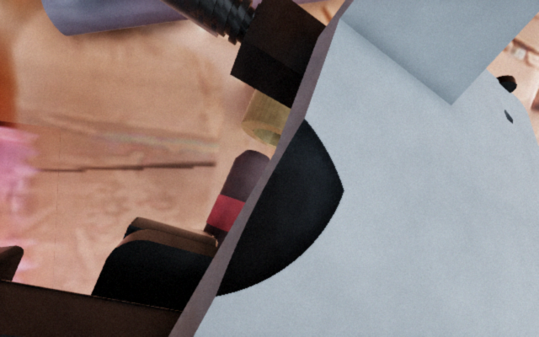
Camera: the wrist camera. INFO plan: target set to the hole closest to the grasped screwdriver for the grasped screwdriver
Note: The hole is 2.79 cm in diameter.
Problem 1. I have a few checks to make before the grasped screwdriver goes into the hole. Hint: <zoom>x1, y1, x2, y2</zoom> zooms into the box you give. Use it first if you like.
<zoom>170, 100, 330, 260</zoom>
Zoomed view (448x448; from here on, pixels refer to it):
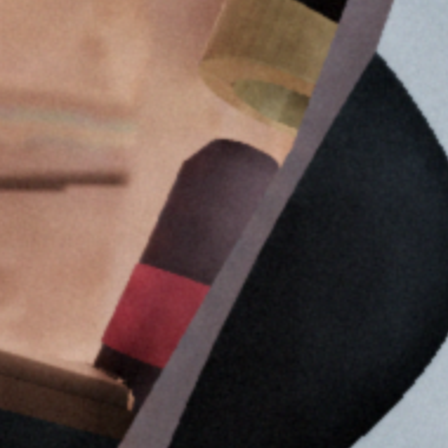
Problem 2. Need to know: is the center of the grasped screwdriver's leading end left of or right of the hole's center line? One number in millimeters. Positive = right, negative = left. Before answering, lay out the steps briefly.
Leading end at [245, 154], hole at [290, 110]
Gap along the axis ≈ 12.7 mm
Pushed straight in, it lands at [266, 102]
Its miss has a component of 24.8 px left
Scale that way ≈ 4.49 px/mm
Offset = 24.8 / 4.49 = 5.5 mm
Final answer: -5.5
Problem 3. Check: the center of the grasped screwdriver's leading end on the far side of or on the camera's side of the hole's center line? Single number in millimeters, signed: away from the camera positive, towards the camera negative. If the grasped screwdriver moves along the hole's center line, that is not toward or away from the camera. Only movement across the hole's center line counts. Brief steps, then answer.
Leading end at [245, 154], hole at [290, 110]
Gap along the axis ≈ 12.7 mm
Pushed straight in, it lands at [266, 102]
Its miss has a component of 2.3 px away from the camera
Scale that way ≈ 1.23 px/mm
Offset = 2.3 / 1.23 = 1.9 mm
Final answer: +1.9
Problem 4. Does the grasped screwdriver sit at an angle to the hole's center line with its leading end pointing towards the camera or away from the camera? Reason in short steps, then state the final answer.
If it were straight, the grasped screwdriver would be seen about 80° from end-on
It's seen about 75° from end-on
Its rear end leans 80 - 75 = 5° towards the camera, so its leading end points away from the camera
Final answer: Away
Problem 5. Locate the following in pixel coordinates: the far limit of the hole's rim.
[283, 124]
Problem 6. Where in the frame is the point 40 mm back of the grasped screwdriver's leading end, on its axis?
[179, 330]
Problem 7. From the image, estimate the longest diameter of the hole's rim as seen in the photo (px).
128 px
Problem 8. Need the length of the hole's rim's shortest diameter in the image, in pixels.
35 px
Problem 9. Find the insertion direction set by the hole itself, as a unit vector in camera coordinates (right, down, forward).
[0.37, -0.92, 0.14]
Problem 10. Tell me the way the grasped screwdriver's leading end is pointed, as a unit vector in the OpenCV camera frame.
[0.32, -0.92, 0.23]
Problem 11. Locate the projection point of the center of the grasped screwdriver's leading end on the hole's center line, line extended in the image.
[269, 162]
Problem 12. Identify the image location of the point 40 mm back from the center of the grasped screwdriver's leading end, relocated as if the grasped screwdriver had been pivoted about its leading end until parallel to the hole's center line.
[173, 326]
